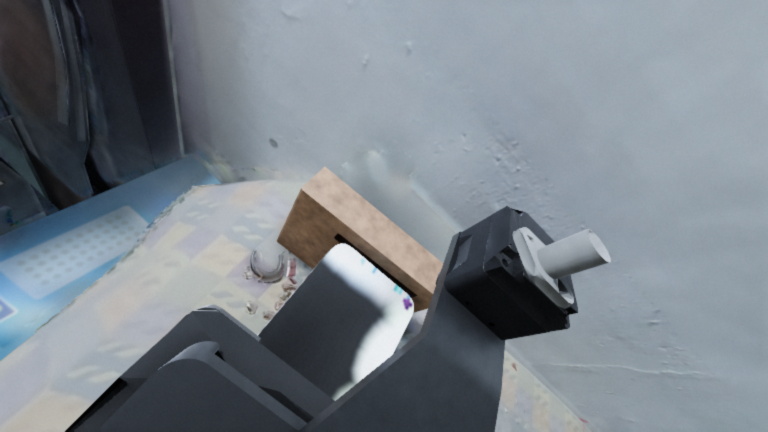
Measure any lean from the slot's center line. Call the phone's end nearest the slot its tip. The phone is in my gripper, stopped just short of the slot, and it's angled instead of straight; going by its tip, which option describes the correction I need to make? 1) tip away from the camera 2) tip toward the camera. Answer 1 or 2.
1
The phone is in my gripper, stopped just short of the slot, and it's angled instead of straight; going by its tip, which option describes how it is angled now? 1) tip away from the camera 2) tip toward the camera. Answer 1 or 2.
2
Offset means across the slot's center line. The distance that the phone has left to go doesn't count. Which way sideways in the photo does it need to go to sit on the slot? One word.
left
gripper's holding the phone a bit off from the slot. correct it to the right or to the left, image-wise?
to the left
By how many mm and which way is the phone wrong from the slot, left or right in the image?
3 mm right
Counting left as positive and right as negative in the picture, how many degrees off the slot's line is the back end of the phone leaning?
4°
